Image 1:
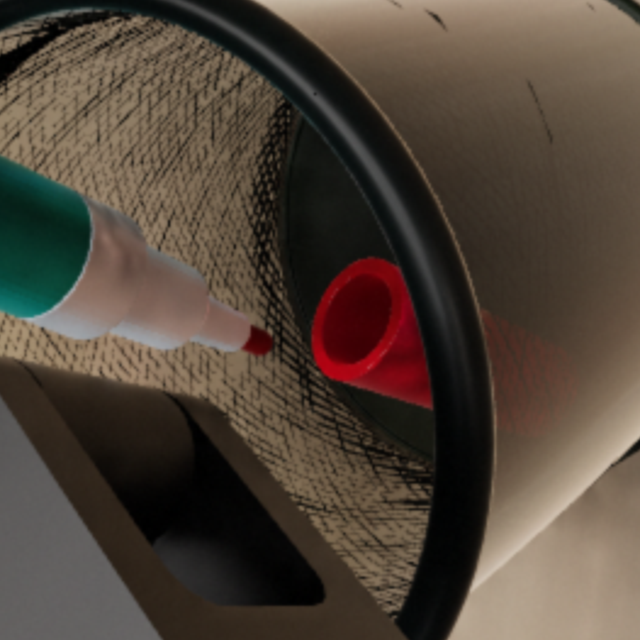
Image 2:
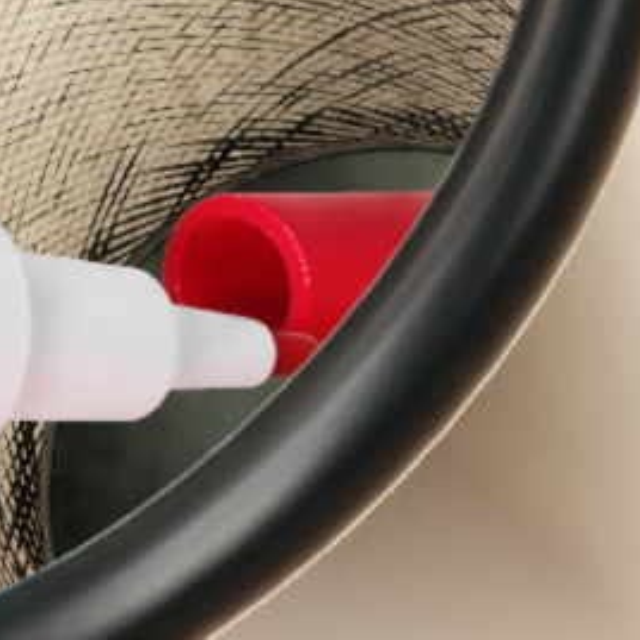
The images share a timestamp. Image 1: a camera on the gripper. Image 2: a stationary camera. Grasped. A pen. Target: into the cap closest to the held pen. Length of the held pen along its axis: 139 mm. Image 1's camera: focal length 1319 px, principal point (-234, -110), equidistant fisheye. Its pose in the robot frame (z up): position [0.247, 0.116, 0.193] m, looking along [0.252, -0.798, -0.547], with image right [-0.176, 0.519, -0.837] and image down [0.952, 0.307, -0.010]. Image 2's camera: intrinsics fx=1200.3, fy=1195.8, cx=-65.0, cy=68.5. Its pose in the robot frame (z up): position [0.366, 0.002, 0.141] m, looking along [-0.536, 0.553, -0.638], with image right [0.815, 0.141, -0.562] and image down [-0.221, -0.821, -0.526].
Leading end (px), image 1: (266, 345)
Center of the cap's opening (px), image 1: (355, 318)
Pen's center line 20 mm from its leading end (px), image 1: (174, 307)
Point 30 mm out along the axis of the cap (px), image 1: (185, 248)
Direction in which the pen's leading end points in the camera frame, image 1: [0.81, 0.45, 0.38]
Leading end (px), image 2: (313, 357)
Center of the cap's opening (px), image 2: (231, 285)
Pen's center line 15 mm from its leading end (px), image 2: (176, 346)
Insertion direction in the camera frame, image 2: [0.79, 0.03, 0.62]
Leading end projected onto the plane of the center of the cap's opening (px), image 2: (344, 350)
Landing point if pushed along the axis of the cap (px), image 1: (289, 354)

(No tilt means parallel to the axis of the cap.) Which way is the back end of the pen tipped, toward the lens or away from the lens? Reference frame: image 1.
Toward the lens

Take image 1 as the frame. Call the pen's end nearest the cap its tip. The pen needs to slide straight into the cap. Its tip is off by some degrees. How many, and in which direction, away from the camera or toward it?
11 degrees, away from the camera.

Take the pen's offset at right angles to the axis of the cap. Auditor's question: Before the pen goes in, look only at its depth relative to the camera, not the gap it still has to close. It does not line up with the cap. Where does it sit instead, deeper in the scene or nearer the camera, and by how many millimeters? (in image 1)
Deeper in the scene, 9.8 mm

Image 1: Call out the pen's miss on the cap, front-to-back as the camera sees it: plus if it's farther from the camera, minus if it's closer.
+9.8 mm

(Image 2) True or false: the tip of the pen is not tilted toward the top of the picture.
True

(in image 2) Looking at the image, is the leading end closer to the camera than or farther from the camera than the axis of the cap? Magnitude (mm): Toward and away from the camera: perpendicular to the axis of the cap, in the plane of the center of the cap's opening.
10.2 mm closer

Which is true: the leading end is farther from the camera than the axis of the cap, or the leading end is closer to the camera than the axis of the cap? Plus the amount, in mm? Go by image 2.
10.2 mm closer
